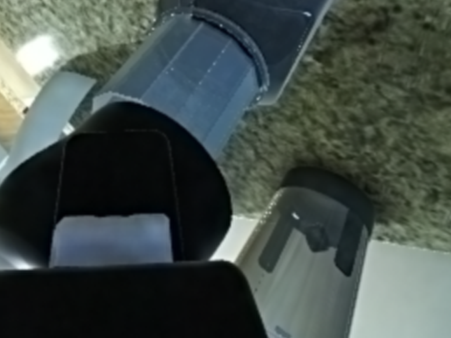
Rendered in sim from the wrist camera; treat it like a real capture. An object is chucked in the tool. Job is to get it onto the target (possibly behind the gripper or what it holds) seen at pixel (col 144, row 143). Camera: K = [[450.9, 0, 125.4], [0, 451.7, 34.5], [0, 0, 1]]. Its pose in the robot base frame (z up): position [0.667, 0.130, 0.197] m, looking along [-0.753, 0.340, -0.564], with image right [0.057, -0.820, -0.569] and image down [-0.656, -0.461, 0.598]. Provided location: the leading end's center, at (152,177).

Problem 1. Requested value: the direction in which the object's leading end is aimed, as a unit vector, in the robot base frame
[-0.23, -0.07, -0.97]

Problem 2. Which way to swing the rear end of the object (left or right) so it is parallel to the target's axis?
right

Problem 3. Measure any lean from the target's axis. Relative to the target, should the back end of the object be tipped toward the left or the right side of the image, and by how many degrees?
Toward the right side, 6 degrees

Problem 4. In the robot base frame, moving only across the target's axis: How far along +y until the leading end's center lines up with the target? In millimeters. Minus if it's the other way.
8.6

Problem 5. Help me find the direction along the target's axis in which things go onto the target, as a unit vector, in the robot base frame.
[0.00, 0.00, -1.00]

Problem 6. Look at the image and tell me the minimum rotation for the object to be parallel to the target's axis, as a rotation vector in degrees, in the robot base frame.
[4, -14, 0]

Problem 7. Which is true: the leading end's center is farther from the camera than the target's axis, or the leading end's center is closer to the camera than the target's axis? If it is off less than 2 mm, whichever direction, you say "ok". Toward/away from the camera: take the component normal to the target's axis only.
closer

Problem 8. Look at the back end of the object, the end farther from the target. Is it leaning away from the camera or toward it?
Toward it

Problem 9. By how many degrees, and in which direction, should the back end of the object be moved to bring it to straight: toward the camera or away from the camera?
13°, away from the camera
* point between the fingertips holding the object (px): (120,209)
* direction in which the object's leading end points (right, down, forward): [0.60, -0.39, 0.70]
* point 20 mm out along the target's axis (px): (104,196)
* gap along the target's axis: 10.6 mm
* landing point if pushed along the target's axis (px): (172,148)
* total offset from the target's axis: 10.9 mm
